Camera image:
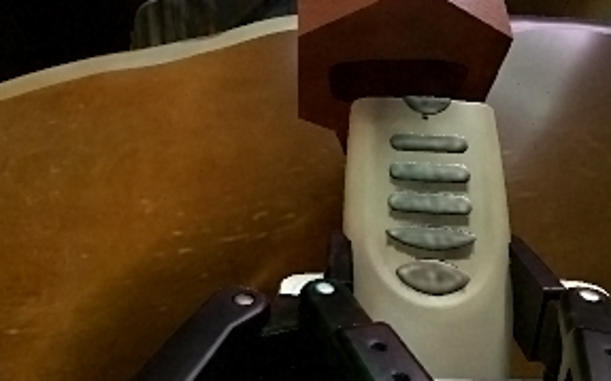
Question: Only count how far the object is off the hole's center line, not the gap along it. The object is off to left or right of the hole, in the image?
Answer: Right

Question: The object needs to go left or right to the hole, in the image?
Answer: Left

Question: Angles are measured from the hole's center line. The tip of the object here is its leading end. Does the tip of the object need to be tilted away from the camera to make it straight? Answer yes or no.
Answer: yes

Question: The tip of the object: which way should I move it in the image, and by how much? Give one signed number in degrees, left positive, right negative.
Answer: 5°

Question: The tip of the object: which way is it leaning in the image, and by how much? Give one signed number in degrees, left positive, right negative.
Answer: -5°

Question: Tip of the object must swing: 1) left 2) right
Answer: 1

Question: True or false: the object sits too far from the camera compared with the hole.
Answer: False

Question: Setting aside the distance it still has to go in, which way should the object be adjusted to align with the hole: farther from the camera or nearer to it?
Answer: Farther
